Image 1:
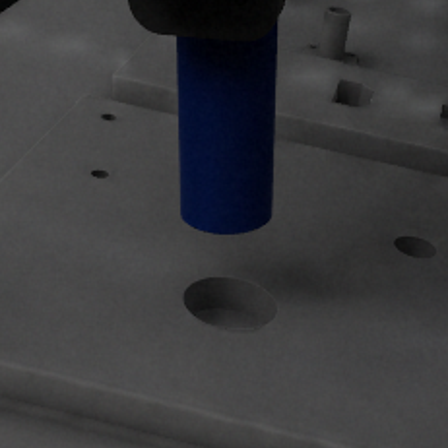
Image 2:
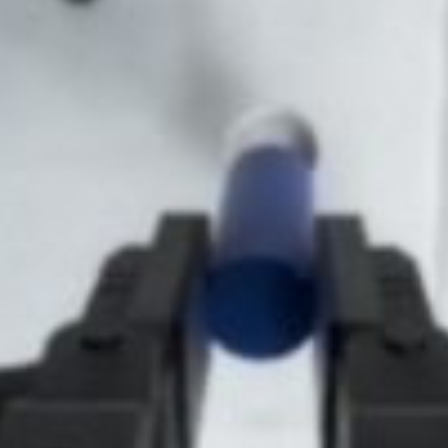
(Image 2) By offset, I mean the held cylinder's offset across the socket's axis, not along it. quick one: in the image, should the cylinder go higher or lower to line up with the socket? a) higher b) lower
a

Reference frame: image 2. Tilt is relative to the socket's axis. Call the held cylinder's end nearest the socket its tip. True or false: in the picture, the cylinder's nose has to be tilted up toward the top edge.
False
